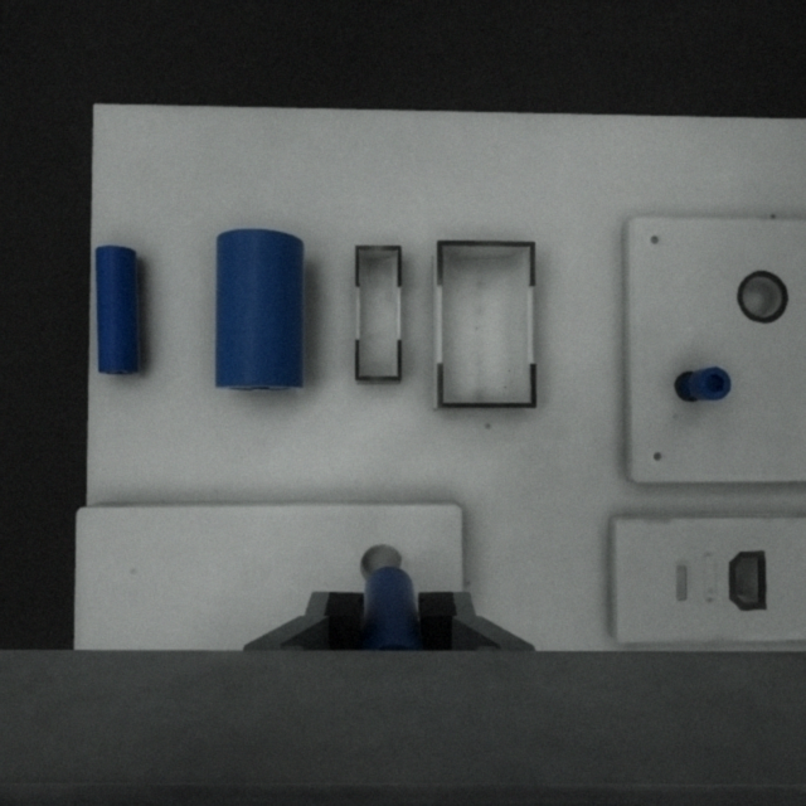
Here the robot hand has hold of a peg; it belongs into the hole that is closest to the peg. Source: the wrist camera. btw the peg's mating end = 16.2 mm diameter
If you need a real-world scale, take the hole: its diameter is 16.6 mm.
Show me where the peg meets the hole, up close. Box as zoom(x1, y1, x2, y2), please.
zoom(330, 490, 530, 690)
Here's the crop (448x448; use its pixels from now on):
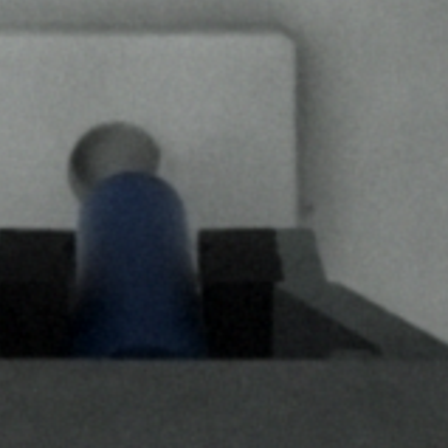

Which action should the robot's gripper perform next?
Swing the peg's tail end 8.8° toward the top of the picture, pivoting on its leading end. Move the peg 2.0 mm to the left and 2.1 mm toward the bottom of the picture. Then guide it straight in.

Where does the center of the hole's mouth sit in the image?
(116, 170)

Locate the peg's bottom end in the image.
(132, 223)

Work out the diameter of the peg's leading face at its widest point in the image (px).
111 px

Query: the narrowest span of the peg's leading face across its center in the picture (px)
105 px

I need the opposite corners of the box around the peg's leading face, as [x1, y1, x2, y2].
[76, 170, 187, 275]

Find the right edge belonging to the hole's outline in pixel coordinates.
(164, 170)

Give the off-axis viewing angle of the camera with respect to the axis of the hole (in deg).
13.3°

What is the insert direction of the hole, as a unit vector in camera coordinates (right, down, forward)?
[-0.04, 0.03, 1.00]

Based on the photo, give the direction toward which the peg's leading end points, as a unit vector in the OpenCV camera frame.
[-0.04, -0.12, 0.99]

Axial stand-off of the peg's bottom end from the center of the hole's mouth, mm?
Hard to tell from nearly end-on: roughly 30 to 56 mm. A side view would help.

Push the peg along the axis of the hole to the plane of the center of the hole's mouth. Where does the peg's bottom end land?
(127, 158)
